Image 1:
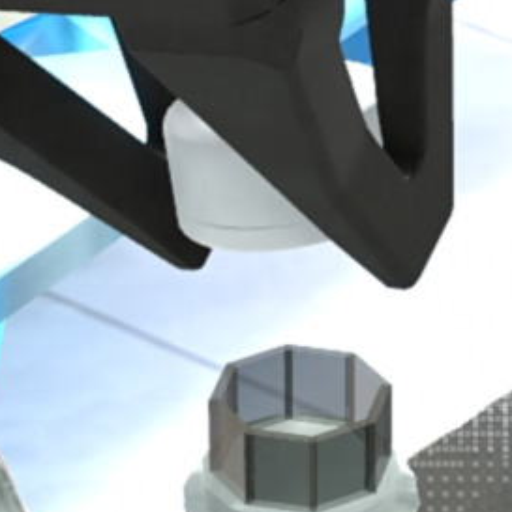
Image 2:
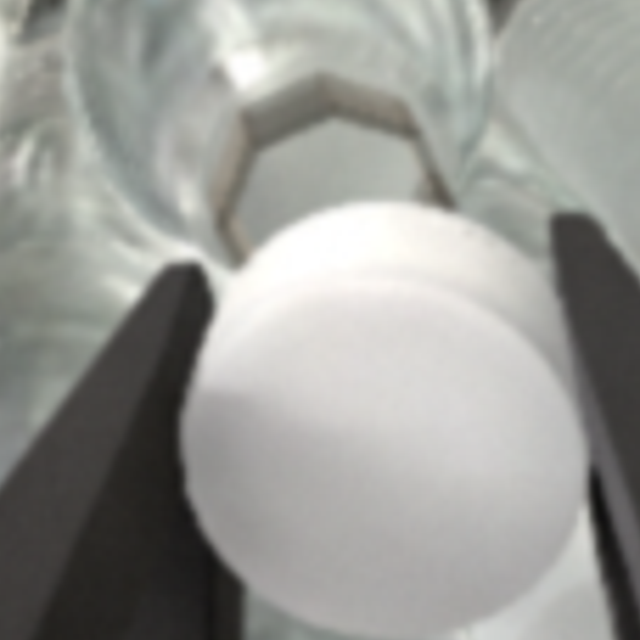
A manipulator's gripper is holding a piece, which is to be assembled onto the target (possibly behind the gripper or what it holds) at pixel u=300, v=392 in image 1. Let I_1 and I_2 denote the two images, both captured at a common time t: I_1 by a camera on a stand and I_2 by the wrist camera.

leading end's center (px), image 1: (294, 206)
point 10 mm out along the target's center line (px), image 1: (300, 324)
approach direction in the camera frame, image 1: [-0.01, 0.88, 0.48]
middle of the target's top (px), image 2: (337, 219)
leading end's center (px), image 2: (391, 373)
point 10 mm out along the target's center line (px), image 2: (353, 261)
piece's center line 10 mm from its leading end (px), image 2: (383, 438)
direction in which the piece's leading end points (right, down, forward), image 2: [0.13, -0.27, 0.95]
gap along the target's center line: 27.7 mm
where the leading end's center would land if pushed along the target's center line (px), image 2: (340, 235)
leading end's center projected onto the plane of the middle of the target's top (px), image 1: (294, 398)
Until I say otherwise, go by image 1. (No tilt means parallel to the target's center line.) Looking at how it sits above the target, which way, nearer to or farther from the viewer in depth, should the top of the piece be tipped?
Toward the viewer
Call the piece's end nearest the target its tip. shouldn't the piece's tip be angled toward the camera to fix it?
no
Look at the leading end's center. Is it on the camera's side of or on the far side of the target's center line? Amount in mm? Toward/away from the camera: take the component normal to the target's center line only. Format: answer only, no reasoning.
camera's side, 1.4 mm
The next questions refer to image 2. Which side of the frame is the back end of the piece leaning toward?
Left
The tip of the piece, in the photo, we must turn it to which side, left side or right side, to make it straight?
left
